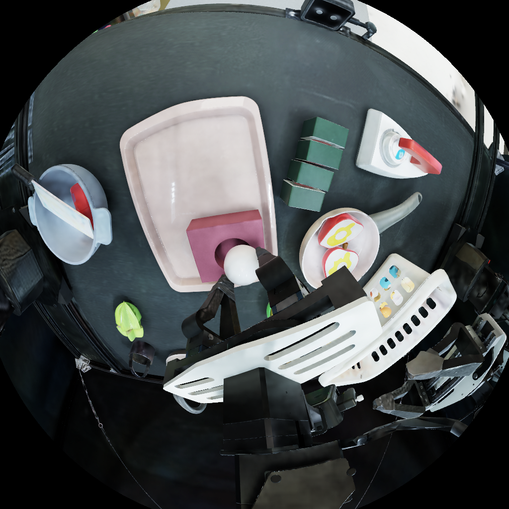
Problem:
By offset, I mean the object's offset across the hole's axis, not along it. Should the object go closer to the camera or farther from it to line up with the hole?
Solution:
Closer
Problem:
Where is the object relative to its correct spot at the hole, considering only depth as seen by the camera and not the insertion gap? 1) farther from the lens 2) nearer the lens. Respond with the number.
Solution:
1
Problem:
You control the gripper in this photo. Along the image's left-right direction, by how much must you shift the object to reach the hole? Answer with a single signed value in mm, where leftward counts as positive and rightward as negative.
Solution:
+9.5 mm
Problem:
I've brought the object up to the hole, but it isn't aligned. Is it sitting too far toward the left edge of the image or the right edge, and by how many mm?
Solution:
The right edge, 9.5 mm
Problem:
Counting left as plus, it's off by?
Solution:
-9.5 mm
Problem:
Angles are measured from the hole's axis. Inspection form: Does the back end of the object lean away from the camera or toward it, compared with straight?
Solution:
The back end leans 8.0° toward the camera.
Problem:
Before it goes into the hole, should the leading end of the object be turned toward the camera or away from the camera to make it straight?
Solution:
toward
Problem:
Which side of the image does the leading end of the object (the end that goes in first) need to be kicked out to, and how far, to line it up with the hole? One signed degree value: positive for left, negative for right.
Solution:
6.7°
